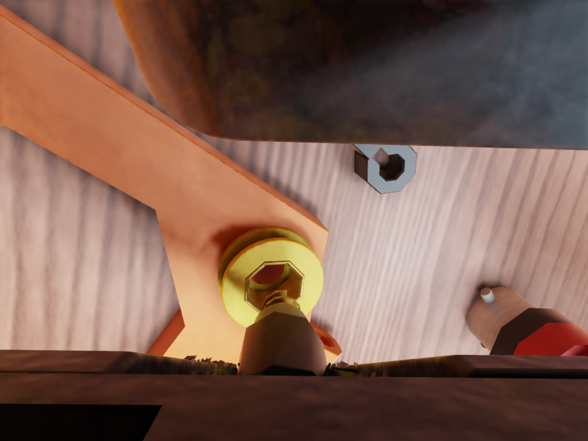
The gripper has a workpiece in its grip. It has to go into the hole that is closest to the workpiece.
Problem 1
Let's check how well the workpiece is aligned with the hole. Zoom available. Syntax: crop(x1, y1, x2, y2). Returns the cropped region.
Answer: crop(200, 230, 380, 410)
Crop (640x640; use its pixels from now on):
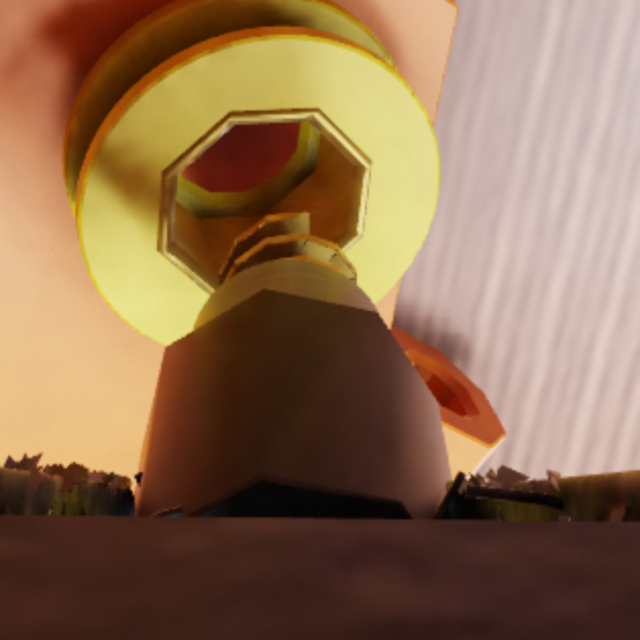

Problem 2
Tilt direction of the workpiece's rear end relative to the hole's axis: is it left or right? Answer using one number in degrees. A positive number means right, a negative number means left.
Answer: -9

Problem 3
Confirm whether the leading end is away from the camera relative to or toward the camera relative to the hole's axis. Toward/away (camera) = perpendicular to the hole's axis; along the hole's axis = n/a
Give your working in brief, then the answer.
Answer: Leading end at (288,271), hole at (265,207)
Gap along the axis ≈ 4.2 mm
Pushed straight in, it lands at (276,245)
Its miss has a component of 39.9 px away from the camera
Scale that way ≈ 8.98 px/mm
Offset = 39.9 / 8.98 = 4.4 mm
Answer: Away

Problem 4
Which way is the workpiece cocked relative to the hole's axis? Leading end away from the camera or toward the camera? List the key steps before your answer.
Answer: Leading end at (288,271)
30 mm back along its center line: (289,440)
If it were straight, that would be at (389,496)
The difference has a component of 79.5 px toward the camera
At about 10.25 px/mm, that's 79.5 / 10.25 = 7.8 mm
Its rear end leans asin(7.8 / 30) = 15° that way, so its leading end points away from the camera
Answer: Away

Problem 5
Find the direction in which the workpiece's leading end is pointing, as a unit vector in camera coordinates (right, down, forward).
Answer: [-0.03, -0.23, 0.97]

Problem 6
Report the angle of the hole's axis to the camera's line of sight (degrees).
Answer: 35°

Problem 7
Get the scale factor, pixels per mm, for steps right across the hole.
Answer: 11.0

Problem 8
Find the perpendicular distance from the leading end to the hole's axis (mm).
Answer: 4.5 mm
